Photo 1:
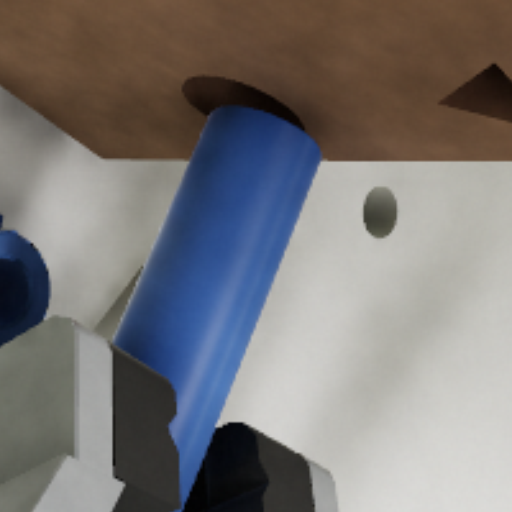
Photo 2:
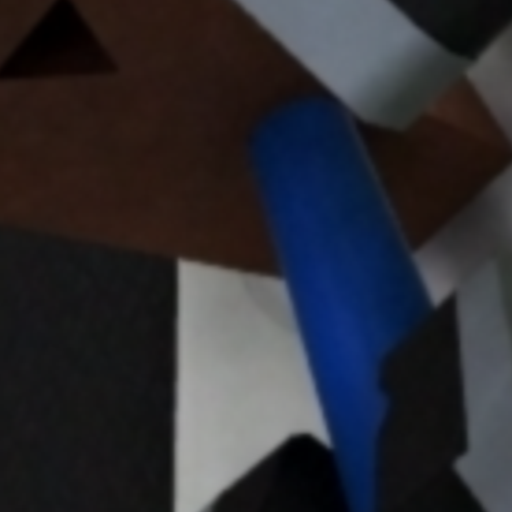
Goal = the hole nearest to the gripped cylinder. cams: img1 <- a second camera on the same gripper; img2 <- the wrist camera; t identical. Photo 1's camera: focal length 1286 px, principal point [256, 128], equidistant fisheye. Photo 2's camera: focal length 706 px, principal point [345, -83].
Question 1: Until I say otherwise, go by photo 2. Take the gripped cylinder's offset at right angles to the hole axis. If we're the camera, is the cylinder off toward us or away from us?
toward us
